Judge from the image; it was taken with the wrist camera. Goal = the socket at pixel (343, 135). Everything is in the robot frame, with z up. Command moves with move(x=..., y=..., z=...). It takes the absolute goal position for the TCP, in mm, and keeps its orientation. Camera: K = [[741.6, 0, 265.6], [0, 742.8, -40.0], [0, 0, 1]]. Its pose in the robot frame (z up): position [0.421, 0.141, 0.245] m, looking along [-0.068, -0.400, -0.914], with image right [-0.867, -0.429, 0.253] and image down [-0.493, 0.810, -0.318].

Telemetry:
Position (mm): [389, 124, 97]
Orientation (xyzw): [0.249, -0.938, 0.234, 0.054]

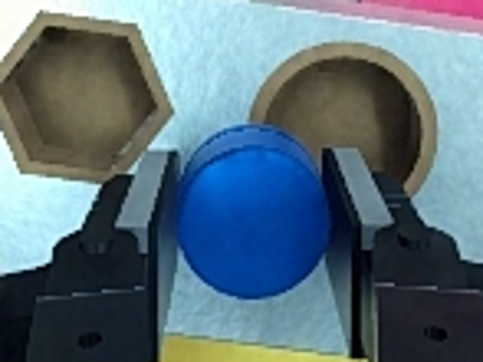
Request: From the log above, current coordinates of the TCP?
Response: [389, 124, 97]
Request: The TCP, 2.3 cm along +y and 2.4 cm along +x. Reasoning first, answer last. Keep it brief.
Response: Now at [389, 124, 97]
Move by [24, 23, 0]
x: 389 + 24 = 413
y: 124 + 23 = 147
z: 97 + 0 = 97
=> move(x=413, y=147, z=97)
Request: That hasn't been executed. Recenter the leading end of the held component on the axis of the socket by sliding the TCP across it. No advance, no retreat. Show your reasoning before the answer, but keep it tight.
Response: Now at [389, 124, 97]
Move by [-12, -17, 9]
x: 389 - 12 = 377
y: 124 - 17 = 107
z: 97 + 9 = 106
=> move(x=377, y=107, z=106)
